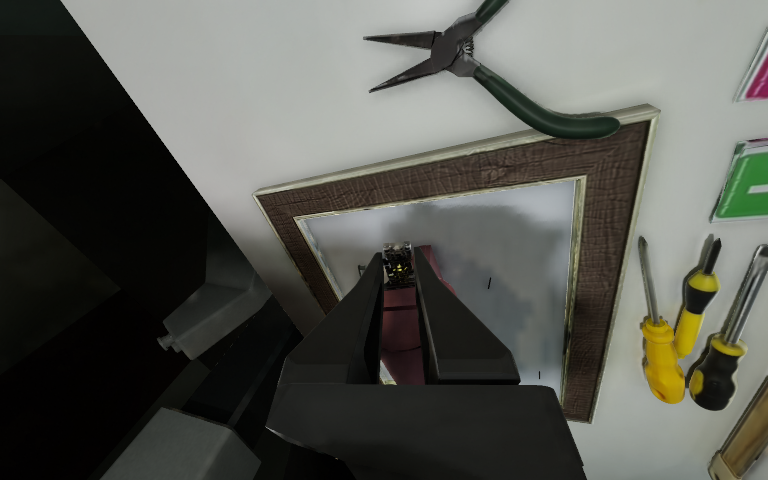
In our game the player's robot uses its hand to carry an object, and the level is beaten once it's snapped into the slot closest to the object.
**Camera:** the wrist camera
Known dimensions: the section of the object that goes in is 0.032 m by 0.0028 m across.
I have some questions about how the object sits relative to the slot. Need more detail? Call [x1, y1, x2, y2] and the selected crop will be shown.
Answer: [360, 230, 500, 370]
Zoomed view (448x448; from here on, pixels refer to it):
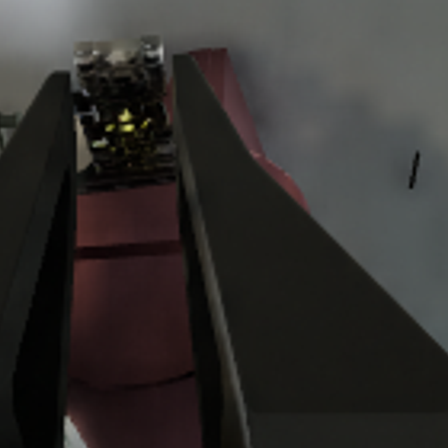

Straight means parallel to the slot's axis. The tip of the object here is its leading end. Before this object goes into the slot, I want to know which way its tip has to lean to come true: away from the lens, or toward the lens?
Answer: Toward the lens

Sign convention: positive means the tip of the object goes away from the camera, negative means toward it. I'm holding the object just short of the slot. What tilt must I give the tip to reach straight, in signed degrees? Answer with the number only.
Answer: -17

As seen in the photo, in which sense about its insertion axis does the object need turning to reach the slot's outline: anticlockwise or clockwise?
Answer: clockwise

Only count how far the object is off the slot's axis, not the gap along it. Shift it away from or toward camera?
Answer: Toward

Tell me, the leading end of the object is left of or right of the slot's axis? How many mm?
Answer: right, 4 mm

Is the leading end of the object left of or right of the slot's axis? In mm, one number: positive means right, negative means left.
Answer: 4

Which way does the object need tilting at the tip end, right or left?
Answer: Right

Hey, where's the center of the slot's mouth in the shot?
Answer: [153, 248]

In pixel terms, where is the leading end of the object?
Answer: [145, 181]

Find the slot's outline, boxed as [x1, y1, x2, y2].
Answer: [74, 235, 240, 260]

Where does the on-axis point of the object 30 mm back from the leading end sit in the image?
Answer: [109, 80]

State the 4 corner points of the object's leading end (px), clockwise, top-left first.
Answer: [62, 186], [231, 163], [233, 176], [62, 198]

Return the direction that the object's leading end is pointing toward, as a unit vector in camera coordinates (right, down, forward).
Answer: [0.24, 0.66, 0.71]

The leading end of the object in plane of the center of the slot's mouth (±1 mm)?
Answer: no

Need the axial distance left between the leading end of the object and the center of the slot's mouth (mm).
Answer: 12 mm

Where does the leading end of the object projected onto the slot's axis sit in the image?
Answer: [132, 204]

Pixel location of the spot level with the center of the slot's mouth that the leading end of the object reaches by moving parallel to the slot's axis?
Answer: [165, 225]

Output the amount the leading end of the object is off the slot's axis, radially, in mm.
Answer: 6 mm
